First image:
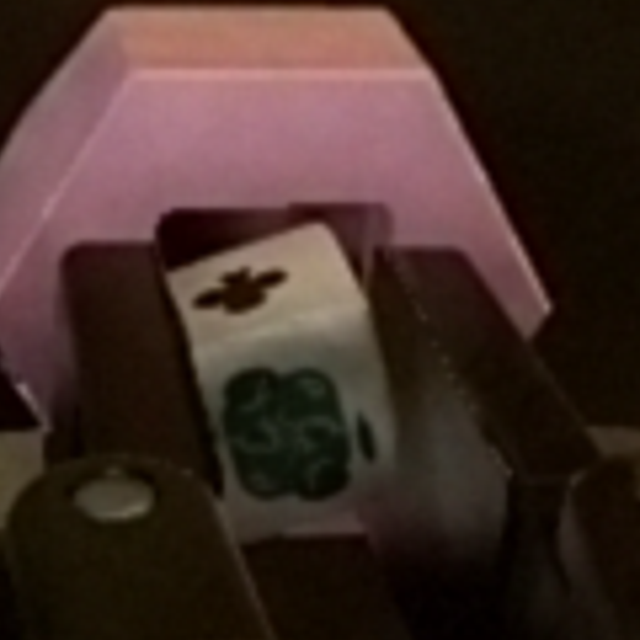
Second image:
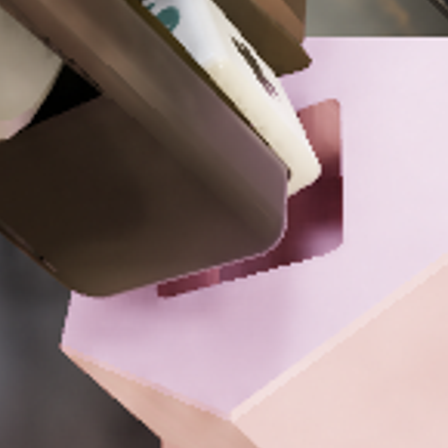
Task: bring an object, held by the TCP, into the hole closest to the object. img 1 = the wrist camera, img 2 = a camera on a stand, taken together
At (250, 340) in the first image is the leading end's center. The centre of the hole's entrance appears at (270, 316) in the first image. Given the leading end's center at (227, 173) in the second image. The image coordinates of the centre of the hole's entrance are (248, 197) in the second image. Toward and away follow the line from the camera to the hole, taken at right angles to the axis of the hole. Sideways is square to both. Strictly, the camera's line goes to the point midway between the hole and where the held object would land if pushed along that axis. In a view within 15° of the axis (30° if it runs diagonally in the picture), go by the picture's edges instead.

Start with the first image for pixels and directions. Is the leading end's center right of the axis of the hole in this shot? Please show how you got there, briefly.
Leading end at (250, 340), hole at (270, 316)
Gap along the axis ≈ 2.0 mm
Pushed straight in, it lands at (247, 330)
Its miss has a component of 26.3 px left
Scale that way ≈ 12.94 px/mm
Offset = 26.3 / 12.94 = 2.0 mm
=> No

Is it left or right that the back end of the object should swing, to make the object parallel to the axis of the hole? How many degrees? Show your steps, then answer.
Leading end at (250, 340)
10 mm back along its center line: (270, 398)
If it were straight, that would be at (271, 396)
The difference has a component of 0.9 px left
At about 13.77 px/mm, that's 0.9 / 13.77 = 0.1 mm
Its back end leans asin(0.1 / 10) = 1° that way, so its leading end points right
=> 1° right

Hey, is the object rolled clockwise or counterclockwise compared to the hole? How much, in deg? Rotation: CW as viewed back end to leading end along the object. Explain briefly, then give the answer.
Across its leading end, its midline runs from (151, 371) to (350, 309)
Matched to the hole, that would run from (147, 342) to (353, 339)
So it's rolled about 18° counterclockwise
=> 18° counterclockwise

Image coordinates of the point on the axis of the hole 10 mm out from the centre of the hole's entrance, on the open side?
(291, 371)

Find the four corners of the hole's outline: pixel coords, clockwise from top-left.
(157, 204), (394, 202), (376, 423), (148, 427)

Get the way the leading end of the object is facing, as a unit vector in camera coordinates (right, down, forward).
[-0.01, -0.36, 0.93]

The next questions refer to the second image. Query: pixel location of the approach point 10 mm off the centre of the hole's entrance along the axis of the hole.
(186, 128)

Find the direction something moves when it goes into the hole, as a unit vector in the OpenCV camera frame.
[0.65, 0.62, 0.44]

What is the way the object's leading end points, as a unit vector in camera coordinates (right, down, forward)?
[0.66, 0.62, 0.43]

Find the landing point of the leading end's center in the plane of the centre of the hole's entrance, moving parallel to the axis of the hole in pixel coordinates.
(239, 186)
